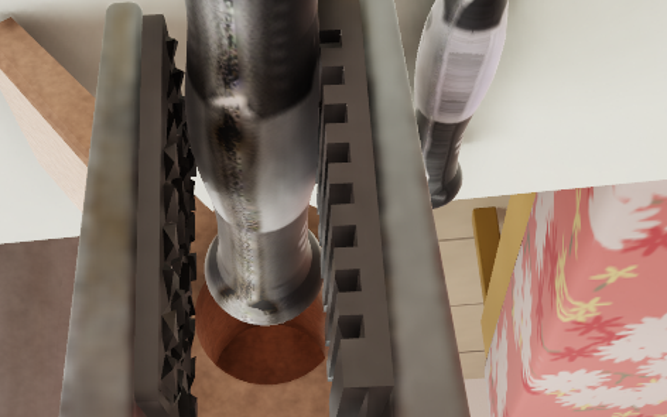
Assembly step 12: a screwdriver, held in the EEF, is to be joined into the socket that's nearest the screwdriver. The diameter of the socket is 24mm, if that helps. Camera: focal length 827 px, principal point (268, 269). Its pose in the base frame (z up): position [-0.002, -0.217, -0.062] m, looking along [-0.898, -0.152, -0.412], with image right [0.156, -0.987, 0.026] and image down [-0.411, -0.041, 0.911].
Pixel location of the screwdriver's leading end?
(265, 272)
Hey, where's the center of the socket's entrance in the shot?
(267, 314)
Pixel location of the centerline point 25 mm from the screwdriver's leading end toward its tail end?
(261, 208)
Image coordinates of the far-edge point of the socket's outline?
(263, 248)
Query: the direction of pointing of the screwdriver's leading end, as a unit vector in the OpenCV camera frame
[0.02, 0.36, 0.93]
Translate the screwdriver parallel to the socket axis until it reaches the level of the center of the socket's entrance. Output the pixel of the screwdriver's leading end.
(265, 274)
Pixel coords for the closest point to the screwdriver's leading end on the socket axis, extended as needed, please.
(267, 312)
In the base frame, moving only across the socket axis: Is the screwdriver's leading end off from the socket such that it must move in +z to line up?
Yes
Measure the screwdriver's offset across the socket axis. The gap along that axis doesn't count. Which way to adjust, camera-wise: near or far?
Near.
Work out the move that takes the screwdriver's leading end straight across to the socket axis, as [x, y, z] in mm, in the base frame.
[0.0, -0.2, 7.1]
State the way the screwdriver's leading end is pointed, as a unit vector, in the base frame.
[-0.98, -0.17, -0.05]
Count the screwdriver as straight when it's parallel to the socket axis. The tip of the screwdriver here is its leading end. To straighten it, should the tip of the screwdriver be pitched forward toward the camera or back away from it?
The tip should be pitched forward toward the camera.
